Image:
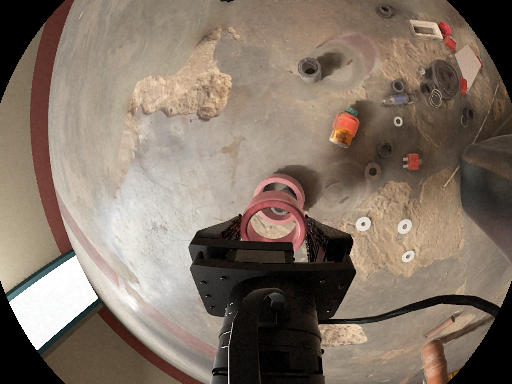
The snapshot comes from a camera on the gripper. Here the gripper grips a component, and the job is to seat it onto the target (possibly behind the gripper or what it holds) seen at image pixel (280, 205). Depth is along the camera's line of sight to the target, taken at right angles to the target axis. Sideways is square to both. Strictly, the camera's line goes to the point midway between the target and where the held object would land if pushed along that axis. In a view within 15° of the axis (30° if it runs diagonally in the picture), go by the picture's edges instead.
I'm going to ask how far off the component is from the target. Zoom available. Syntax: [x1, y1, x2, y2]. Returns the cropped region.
[230, 160, 330, 260]
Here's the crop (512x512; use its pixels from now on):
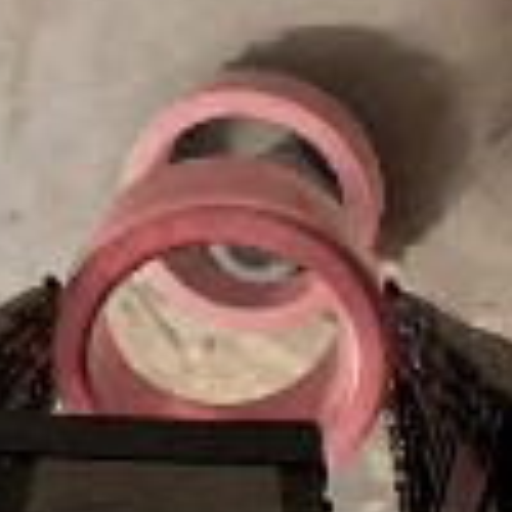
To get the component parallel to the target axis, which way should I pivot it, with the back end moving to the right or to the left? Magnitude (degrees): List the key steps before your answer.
Leading end at [223, 301]
20 mm back along its center line: [222, 345]
If it were straight, that would be at [199, 344]
The difference has a component of 21.1 px to the right
At about 4.81 px/mm, that's 21.1 / 4.81 = 4.4 mm
Its back end leans asin(4.4 / 20) = 13° that way, so its leading end points to the left
Final answer: 13 deg left
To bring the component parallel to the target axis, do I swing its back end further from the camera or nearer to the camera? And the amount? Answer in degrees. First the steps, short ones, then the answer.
Leading end at [223, 301]
20 mm back along its center line: [222, 345]
If it were straight, that would be at [199, 344]
The difference has a component of 8.9 px nearer to the camera
At about 4.03 px/mm, that's 8.9 / 4.03 = 2.2 mm
Its back end leans asin(2.2 / 20) = 6° that way, so its leading end points further from the camera
Final answer: 6 deg further
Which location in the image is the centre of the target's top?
[257, 235]
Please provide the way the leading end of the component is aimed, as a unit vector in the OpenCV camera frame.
[0.09, -0.32, 0.94]
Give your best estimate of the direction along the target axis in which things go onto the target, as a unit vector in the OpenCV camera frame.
[0.33, -0.32, 0.89]
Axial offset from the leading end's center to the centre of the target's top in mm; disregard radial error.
Can't tell exactly from this far: about 28 to 54 mm. A closer look would help.
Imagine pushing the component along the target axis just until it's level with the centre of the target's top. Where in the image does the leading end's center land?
[259, 236]
